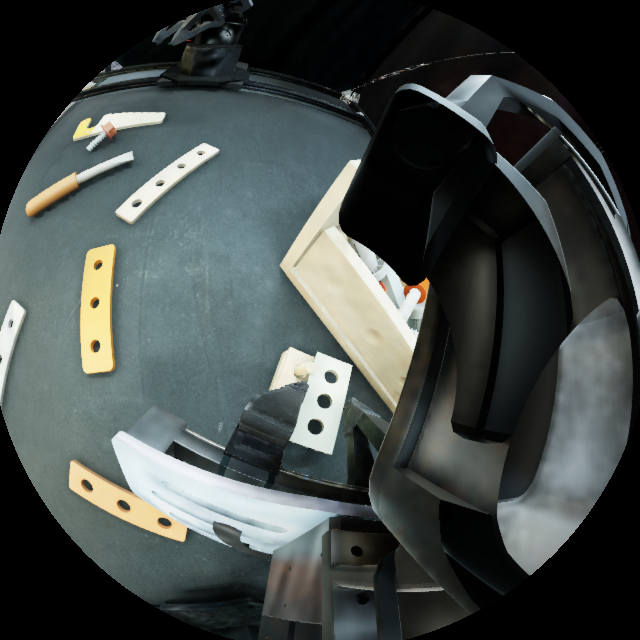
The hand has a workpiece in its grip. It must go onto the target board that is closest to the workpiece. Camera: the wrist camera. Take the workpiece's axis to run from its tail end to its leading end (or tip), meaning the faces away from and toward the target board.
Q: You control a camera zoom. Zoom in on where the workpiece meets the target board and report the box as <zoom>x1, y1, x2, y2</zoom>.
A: <zoom>160, 270, 370, 480</zoom>
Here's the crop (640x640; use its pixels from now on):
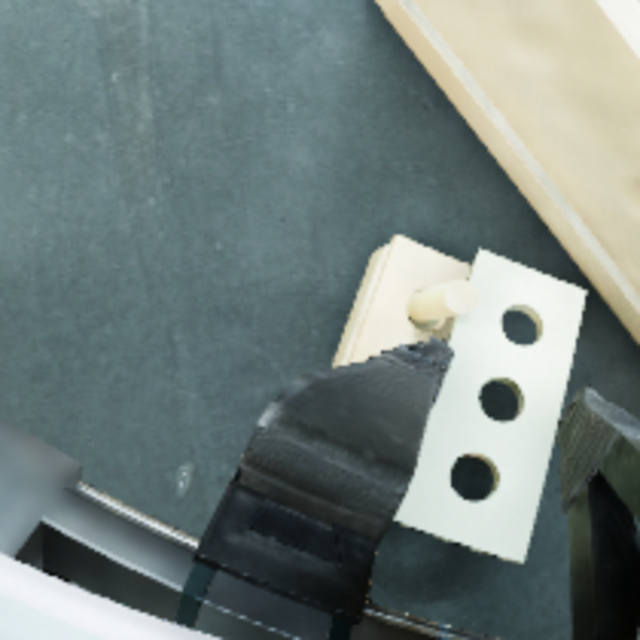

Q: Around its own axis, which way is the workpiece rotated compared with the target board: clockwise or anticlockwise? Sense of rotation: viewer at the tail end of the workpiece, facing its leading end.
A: Clockwise

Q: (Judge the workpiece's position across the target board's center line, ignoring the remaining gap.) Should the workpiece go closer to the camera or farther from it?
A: Closer

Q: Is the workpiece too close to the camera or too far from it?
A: Too far

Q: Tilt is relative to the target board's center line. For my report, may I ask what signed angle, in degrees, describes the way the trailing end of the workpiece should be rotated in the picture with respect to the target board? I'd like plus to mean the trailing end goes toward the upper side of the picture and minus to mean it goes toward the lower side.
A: -15°

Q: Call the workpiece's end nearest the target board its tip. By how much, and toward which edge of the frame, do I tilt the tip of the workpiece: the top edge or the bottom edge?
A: 15° toward the top edge

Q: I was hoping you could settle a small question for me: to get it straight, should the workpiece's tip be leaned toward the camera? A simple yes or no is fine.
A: Yes

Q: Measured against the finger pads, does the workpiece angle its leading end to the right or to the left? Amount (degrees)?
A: Hard to tell from this view: somewhere between 25 deg left and 16 deg right. I'd look again from closer, or from another side.
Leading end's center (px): (494, 402)
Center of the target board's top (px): (404, 380)
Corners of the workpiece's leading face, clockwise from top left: (474, 254), (582, 296), (517, 563), (386, 523)
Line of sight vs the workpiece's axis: 23 deg
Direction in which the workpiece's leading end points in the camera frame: [-0.30, 0.54, 0.78]
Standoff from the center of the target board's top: 21.1 mm
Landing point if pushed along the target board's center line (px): (458, 399)
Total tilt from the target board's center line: 18 deg
